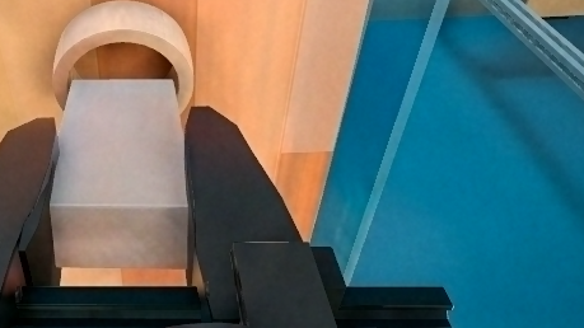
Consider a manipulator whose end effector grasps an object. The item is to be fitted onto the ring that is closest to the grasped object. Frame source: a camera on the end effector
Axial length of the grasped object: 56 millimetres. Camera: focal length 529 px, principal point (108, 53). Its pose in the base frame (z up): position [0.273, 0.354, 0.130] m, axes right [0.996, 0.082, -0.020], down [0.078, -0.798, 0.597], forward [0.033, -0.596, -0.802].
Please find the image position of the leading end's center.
(122, 125)
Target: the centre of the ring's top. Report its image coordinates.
(122, 88)
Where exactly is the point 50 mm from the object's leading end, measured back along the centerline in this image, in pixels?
(119, 248)
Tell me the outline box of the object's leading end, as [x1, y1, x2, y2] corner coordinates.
[71, 78, 173, 170]
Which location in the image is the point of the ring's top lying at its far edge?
(123, 138)
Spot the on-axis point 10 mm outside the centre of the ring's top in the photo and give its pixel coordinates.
(123, 112)
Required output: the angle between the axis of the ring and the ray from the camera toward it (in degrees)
40 deg
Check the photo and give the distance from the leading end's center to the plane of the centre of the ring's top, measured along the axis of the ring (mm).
4.3 mm
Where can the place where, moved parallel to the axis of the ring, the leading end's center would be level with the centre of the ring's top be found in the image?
(122, 115)
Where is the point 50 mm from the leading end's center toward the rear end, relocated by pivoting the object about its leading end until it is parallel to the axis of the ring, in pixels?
(123, 292)
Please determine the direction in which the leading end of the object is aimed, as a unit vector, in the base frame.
[0.04, -0.27, -0.96]
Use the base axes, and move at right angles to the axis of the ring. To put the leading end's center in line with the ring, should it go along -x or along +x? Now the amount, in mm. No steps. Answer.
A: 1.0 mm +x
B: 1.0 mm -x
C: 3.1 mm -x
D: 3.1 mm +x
B
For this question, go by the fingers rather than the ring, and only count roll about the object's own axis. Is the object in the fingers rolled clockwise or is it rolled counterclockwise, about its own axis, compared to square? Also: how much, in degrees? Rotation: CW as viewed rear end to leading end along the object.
clockwise, 1 deg
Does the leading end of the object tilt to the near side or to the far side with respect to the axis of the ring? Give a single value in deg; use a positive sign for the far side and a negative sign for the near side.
+16
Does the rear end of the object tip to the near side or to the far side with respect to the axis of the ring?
near side
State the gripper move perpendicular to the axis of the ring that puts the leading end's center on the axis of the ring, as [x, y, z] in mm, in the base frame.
[-1.0, 10.5, 0.0]
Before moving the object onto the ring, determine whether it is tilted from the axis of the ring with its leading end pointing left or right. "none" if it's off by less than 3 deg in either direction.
none
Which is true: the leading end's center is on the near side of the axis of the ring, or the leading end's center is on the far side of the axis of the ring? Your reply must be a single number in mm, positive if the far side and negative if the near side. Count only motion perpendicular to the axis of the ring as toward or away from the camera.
+10.6
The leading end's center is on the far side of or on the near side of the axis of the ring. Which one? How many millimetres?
far side, 10.6 mm
